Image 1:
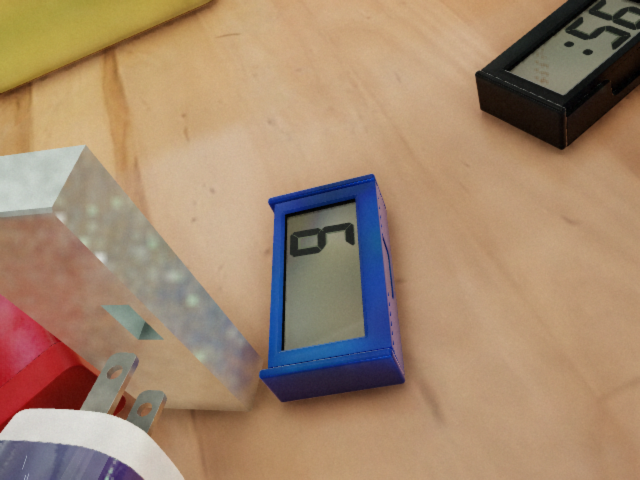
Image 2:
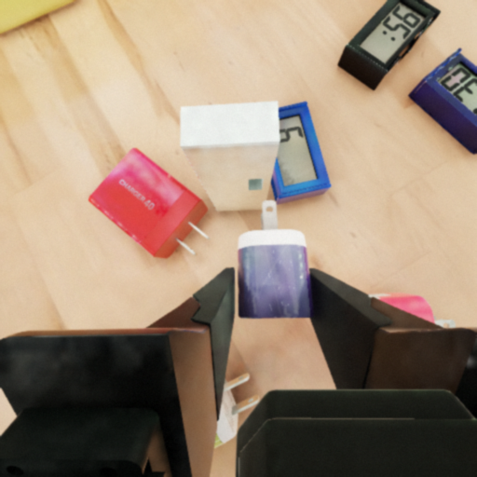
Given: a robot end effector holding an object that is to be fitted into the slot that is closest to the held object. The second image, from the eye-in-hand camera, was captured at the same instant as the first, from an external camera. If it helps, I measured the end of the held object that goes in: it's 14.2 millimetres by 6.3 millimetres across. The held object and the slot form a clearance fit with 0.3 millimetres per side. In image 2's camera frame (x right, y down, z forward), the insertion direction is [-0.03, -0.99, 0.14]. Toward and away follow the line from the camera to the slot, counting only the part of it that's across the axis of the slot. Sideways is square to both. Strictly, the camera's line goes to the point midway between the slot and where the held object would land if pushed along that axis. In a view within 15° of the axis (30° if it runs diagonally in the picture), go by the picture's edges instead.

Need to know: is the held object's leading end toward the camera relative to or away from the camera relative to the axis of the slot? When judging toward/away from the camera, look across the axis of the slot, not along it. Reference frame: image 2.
Away
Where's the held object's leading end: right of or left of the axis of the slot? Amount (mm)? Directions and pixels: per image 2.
Right, 5.5 mm
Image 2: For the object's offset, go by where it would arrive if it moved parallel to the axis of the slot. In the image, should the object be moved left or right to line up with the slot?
Left
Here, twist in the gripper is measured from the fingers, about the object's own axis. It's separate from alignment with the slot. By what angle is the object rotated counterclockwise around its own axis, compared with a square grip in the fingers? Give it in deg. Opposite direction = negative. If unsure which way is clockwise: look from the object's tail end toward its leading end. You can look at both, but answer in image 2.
0
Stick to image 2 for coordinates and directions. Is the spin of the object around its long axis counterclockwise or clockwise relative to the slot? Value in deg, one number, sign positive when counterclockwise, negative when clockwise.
-1
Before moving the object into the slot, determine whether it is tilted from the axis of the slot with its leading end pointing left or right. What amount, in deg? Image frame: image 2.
0°
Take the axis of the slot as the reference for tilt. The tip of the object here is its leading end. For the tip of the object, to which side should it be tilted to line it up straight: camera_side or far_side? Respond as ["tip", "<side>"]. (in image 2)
["tip", "camera_side"]
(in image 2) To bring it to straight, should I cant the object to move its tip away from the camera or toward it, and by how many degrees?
Tip toward the camera, 10°
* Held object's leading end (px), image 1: (141, 373)
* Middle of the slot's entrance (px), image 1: (133, 323)
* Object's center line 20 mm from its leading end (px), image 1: (94, 467)
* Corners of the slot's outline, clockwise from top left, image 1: (100, 305), (128, 304), (164, 339), (138, 339)
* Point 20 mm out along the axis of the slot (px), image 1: (98, 413)
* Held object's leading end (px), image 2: (267, 206)
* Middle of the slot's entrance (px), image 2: (255, 184)
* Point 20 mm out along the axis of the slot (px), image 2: (257, 225)
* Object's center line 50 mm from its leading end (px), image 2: (274, 314)
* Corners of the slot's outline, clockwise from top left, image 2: (248, 179), (263, 178), (261, 189), (248, 190)
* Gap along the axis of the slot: 10.9 mm
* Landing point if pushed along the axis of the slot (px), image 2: (266, 185)
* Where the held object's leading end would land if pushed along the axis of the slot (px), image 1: (158, 325)
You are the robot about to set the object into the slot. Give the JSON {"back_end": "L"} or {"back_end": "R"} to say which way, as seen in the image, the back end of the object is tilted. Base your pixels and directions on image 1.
{"back_end": "L"}
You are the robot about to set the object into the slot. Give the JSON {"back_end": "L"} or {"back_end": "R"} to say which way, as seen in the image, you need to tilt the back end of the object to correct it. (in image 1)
{"back_end": "R"}
